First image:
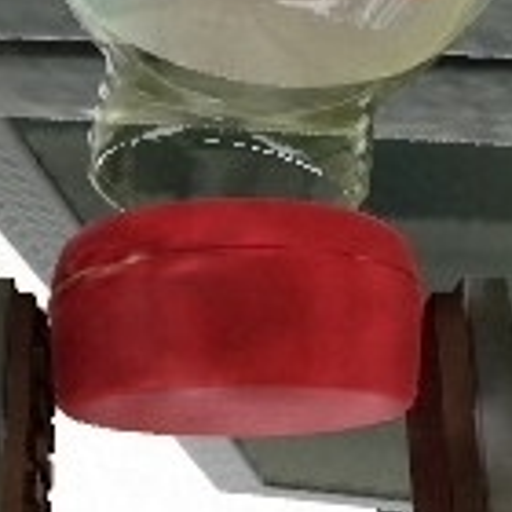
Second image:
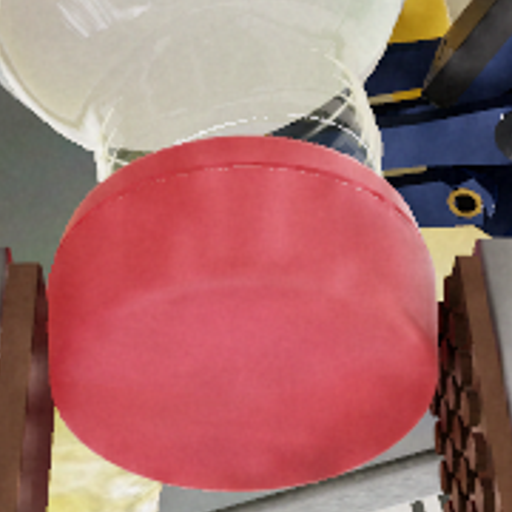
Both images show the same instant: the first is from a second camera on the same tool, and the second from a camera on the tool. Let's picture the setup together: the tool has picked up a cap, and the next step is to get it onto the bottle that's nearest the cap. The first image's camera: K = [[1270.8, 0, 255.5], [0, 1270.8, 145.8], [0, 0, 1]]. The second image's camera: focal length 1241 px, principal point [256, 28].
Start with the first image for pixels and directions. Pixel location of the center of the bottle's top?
[222, 197]

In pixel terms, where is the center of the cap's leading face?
[234, 247]

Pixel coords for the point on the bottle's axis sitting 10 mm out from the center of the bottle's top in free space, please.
[208, 283]

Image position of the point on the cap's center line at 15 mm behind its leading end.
[236, 386]

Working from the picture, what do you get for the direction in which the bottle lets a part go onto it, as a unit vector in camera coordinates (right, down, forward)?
[0.14, -0.89, 0.43]

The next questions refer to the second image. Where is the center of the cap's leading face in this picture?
[240, 250]

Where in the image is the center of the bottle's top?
[250, 203]

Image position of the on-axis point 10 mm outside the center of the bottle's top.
[269, 281]

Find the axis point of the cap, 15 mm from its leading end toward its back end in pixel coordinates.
[245, 373]

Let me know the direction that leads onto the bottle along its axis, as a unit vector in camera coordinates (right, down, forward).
[-0.20, -0.71, 0.68]

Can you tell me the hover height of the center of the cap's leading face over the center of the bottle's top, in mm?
5.6 mm

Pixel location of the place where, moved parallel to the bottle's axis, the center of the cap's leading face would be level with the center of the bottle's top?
[230, 207]

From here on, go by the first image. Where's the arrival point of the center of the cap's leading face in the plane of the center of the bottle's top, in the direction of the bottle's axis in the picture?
[242, 200]

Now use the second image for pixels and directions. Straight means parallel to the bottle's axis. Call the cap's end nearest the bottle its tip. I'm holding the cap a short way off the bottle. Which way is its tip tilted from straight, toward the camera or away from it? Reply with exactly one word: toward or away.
away

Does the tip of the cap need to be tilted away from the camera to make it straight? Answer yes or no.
no

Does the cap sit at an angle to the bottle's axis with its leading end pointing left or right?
right

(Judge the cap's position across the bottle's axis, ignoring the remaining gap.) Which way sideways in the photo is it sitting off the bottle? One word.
left

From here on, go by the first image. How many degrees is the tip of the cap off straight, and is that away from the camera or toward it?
5°, toward the camera

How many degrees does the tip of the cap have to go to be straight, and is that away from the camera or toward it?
5°, away from the camera
